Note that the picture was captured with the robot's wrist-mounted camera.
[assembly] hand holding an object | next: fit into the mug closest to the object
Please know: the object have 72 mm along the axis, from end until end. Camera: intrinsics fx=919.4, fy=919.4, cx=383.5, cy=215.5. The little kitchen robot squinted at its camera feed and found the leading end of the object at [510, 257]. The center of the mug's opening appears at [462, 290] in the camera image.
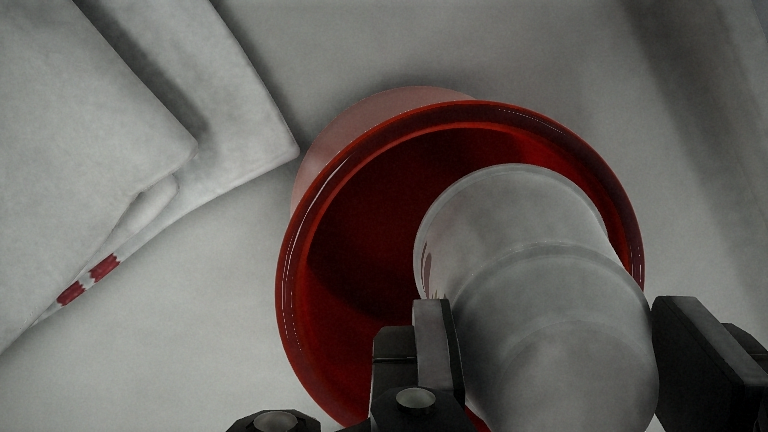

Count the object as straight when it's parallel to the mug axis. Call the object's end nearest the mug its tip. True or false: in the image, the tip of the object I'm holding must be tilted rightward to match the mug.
False
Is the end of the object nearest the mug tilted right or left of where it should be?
right
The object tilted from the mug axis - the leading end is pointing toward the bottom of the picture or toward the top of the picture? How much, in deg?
1° up
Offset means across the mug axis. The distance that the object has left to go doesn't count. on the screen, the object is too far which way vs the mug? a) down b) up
b
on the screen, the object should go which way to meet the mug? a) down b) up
a
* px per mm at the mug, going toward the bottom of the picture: 3.9
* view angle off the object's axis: 21°
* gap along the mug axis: 7.1 mm
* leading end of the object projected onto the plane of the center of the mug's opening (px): [502, 248]
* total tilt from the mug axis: 7°
